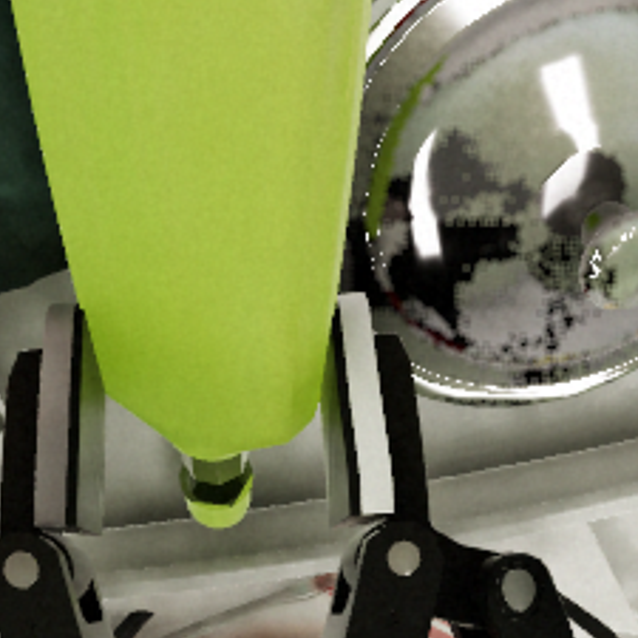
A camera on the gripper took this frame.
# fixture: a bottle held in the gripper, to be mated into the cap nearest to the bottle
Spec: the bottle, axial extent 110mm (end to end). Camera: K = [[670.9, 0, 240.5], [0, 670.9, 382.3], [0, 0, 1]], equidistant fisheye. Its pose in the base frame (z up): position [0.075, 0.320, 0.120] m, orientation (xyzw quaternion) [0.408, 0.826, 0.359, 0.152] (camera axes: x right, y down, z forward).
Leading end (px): [215, 456]
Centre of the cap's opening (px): [216, 476]
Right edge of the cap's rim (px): [246, 473]
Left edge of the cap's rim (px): [186, 479]
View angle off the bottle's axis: 32°
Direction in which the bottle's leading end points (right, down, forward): [0.01, 0.62, 0.79]
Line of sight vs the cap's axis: 24°
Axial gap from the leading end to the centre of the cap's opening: 29.9 mm
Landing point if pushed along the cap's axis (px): [220, 506]
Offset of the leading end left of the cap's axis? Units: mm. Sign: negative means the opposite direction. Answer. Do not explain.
-0.3
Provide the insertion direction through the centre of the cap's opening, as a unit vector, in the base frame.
[0.75, 0.62, -0.21]
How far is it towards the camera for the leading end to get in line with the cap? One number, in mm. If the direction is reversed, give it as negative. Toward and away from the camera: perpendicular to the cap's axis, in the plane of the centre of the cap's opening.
-8.7
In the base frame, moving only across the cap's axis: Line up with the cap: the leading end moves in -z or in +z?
-z
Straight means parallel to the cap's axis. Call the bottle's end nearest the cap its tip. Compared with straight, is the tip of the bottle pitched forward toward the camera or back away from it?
The tip is pitched forward toward the camera.
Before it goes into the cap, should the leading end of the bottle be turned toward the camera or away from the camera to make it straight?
away
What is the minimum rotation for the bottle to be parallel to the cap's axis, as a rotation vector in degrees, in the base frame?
[-4, 5, 1]
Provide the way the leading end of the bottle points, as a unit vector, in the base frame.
[0.77, 0.63, -0.11]
